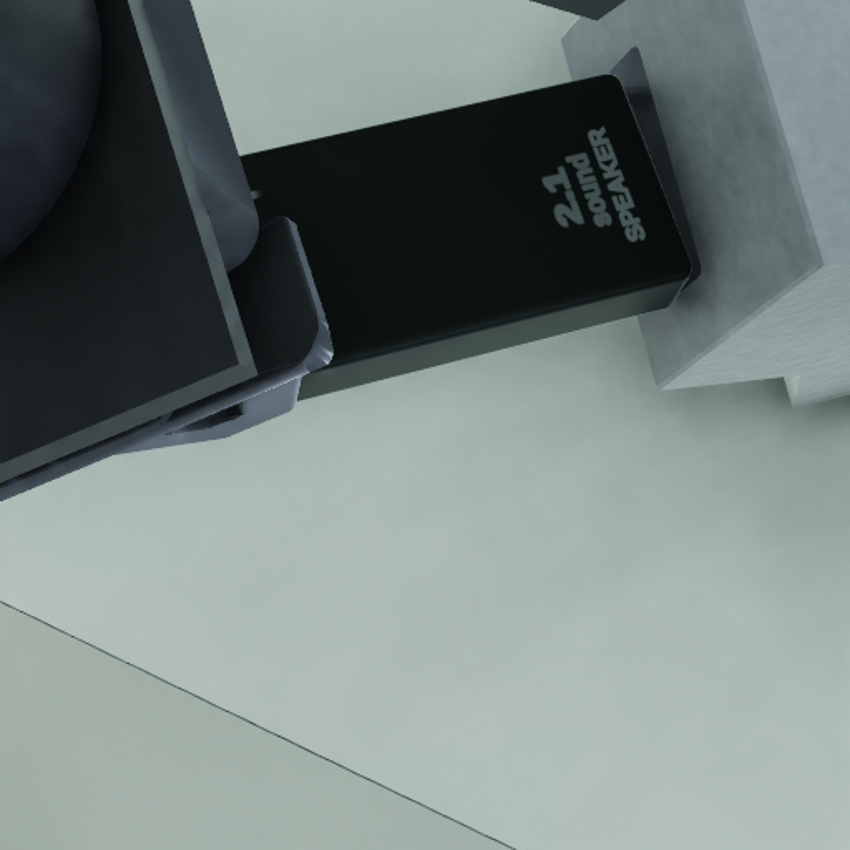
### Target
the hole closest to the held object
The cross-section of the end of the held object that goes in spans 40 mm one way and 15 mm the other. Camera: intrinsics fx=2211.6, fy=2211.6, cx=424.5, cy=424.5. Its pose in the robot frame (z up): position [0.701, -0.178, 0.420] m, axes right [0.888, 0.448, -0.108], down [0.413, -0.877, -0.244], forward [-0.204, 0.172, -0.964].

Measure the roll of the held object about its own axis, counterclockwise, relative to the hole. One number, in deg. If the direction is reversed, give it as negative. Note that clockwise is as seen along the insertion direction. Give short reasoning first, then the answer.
Across its leading end, its midline runs from (609, 89) to (687, 289)
Matched to the hole, that would run from (611, 87) to (685, 292)
So it's rolled about 3° counterclockwise
So: 3

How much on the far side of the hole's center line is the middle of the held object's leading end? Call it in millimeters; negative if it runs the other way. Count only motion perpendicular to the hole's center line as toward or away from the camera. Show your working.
Leading end at (647, 188), hole at (644, 179)
Gap along the axis ≈ 2.9 mm
Pushed straight in, it lands at (662, 187)
Its miss has a component of 17.2 px to the near side
Scale that way ≈ 3.0 px/mm
Offset = 17.2 / 3.0 = 5.7 mm
So: -5.7

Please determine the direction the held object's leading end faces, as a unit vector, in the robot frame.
[0.69, 0.68, -0.27]

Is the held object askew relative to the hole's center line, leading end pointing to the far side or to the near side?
near side

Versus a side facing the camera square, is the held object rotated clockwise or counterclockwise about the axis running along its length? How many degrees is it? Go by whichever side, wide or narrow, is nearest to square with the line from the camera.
22 degrees counterclockwise

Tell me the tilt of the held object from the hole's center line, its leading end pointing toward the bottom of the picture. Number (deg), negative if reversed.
-9

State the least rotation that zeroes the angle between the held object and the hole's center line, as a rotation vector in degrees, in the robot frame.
[-10, 8, -4]

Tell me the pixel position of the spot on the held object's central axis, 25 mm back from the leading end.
(513, 220)

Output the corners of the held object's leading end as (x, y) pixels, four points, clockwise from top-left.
(619, 68), (698, 271), (676, 307), (600, 110)

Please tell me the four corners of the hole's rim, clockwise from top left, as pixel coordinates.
(636, 42), (703, 273), (651, 315), (589, 93)

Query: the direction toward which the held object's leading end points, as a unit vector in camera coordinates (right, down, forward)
[0.94, -0.24, 0.24]

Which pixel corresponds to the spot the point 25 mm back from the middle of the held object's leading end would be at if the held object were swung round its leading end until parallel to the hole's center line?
(520, 196)

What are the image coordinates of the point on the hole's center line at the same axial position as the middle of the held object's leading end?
(630, 180)
